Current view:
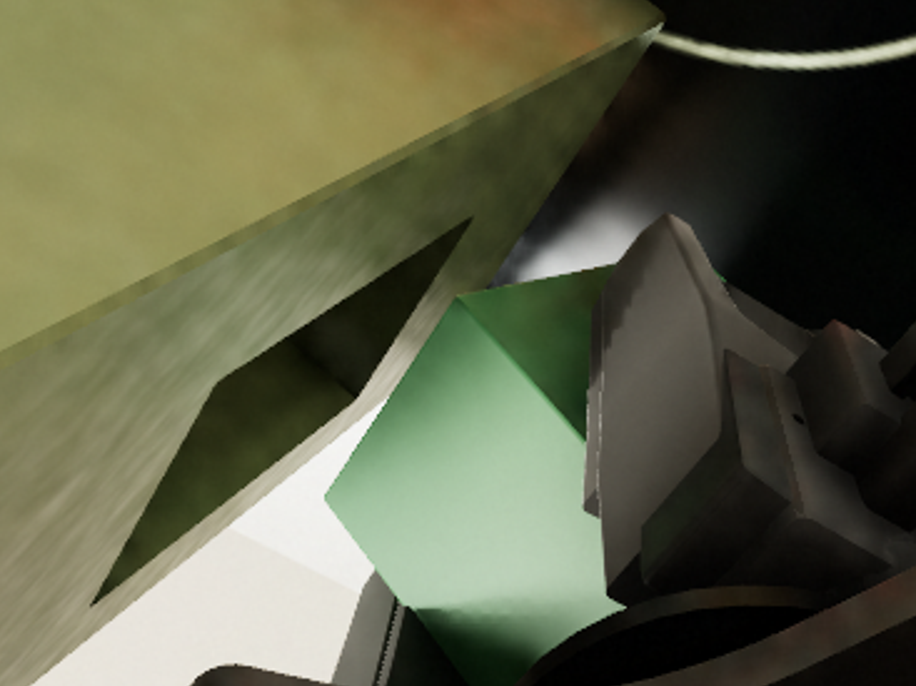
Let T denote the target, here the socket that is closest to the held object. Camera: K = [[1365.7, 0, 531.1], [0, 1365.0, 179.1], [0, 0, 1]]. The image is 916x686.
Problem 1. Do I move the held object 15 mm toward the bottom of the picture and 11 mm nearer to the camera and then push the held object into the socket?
Not yet. Swing the held object's tail end 9° toward the top of the picture and 13° further from the camera, pivoting on its leading end. Turn it 3° anticlockwise, as seen from its tail end. Then make that move, and push it straight in.
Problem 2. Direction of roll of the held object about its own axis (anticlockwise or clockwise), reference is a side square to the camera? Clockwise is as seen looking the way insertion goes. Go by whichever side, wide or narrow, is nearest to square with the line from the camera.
anticlockwise
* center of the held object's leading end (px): [519, 361]
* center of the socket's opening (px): [300, 393]
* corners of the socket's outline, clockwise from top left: [216, 382], [477, 212], [356, 400], [87, 610]
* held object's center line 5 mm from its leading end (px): [552, 398]
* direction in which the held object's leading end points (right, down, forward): [-0.63, -0.65, 0.42]
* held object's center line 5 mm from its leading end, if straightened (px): [558, 394]
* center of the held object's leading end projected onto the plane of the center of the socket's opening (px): [426, 283]
